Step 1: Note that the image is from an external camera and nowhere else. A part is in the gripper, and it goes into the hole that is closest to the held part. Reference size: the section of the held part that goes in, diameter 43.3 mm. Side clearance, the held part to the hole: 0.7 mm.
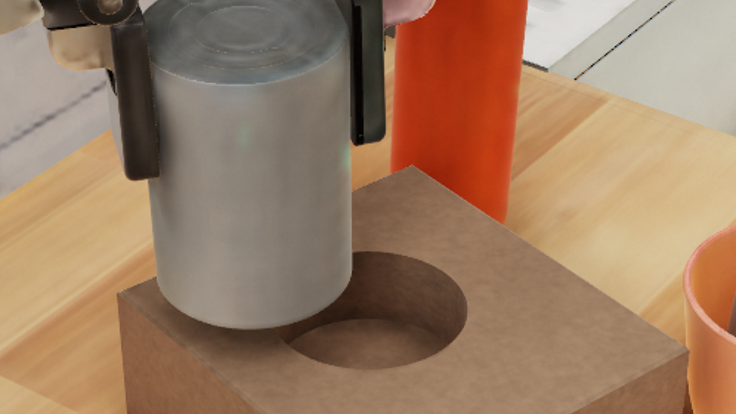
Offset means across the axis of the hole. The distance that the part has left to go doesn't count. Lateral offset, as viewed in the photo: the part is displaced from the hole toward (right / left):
Left
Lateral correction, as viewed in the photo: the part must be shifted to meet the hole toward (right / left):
Right
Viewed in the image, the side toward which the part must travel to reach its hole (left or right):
Right
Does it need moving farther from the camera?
Yes.
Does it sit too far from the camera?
No.
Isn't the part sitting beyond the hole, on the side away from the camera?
No
